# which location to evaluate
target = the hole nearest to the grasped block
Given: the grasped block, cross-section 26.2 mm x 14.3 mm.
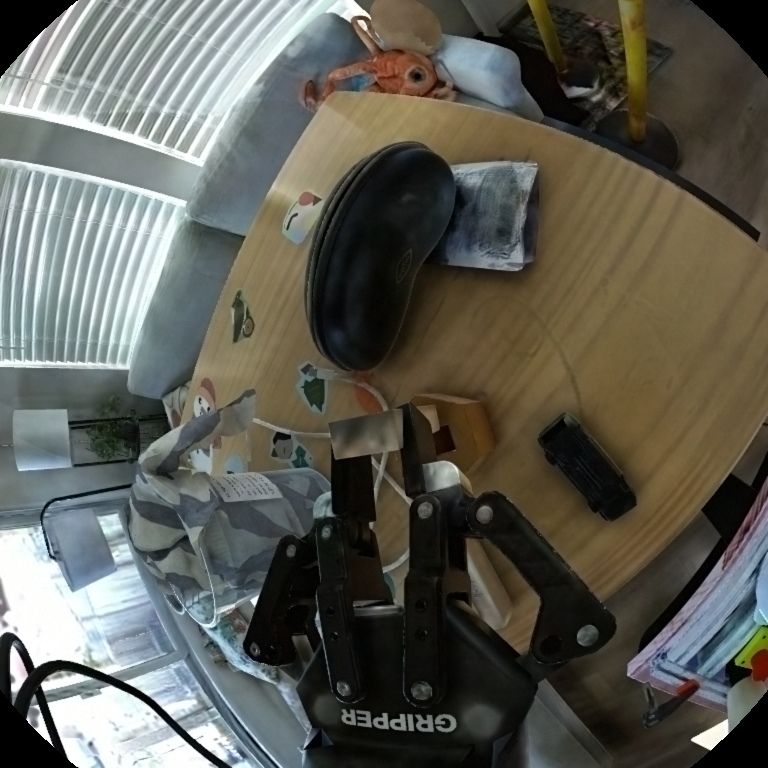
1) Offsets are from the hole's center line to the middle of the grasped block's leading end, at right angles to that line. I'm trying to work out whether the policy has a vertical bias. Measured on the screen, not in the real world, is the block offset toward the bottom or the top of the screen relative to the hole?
Top

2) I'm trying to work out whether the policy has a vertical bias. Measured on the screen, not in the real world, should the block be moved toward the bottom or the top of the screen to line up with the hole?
Bottom

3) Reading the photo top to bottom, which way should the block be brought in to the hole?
Toward the bottom

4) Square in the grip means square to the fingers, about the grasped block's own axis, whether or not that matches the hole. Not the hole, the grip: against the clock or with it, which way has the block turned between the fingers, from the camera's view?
with

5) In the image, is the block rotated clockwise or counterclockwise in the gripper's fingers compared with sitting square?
clockwise

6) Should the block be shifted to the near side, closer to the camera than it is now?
Yes

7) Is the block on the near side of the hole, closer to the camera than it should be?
No

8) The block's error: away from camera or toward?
Away from the camera.

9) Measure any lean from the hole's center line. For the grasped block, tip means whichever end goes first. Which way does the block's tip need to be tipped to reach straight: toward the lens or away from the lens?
Toward the lens, by 14°.

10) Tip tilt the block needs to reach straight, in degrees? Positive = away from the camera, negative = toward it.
-14°

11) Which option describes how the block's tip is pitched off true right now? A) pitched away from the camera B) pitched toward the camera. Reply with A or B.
A

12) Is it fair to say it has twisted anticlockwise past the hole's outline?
No

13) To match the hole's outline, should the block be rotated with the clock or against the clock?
against

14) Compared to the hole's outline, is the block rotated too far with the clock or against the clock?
with
